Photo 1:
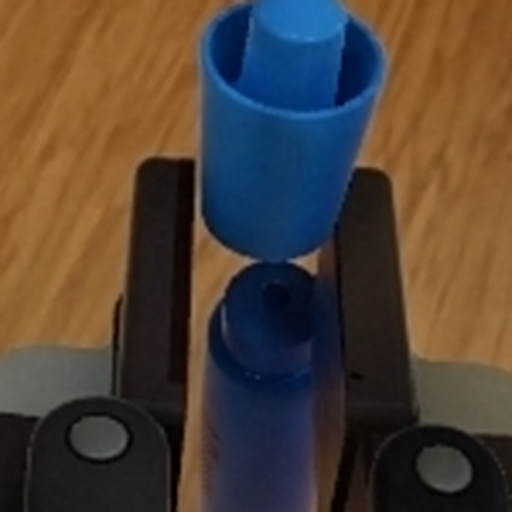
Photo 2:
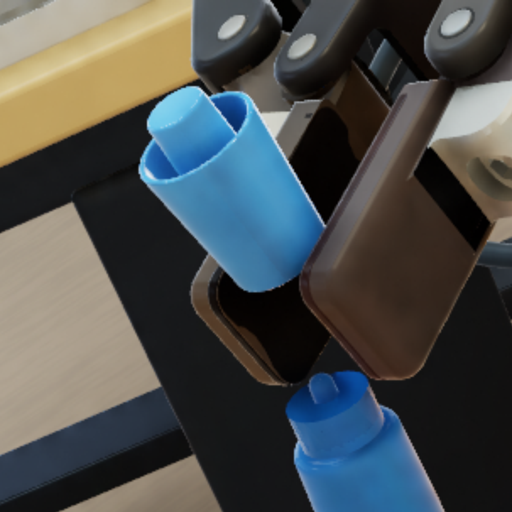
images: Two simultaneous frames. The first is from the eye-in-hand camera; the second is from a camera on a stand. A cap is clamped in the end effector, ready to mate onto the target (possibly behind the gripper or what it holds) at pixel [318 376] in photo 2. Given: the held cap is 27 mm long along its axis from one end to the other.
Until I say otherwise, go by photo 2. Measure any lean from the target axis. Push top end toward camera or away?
away

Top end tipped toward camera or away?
toward

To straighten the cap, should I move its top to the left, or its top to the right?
Top to the right

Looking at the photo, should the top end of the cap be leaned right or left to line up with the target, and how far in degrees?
Right, 11°

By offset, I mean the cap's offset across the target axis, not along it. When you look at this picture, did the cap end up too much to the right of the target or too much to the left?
right
